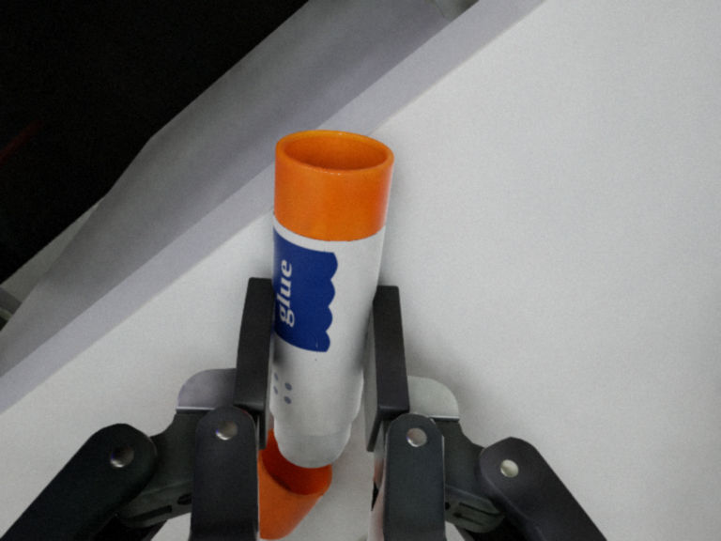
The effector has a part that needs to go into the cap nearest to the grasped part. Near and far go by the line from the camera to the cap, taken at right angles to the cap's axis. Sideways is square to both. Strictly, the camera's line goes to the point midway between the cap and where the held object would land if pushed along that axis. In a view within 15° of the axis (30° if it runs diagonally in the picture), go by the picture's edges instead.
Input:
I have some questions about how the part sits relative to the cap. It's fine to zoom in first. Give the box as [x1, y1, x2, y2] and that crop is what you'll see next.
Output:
[190, 201, 530, 541]
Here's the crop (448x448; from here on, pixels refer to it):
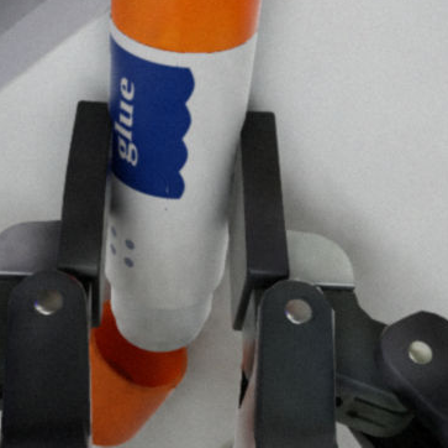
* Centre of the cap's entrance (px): (139, 342)
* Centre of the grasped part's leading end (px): (160, 315)
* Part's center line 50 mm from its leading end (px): (174, 146)
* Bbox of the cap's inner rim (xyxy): [93, 301, 183, 387]
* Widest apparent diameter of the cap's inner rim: 100 px
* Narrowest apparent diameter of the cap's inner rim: 73 px
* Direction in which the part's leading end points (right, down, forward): [-0.10, 0.84, 0.53]
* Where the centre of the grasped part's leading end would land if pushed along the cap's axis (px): (139, 342)
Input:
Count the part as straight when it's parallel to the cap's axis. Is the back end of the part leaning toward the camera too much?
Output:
Yes
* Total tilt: 24.6 deg
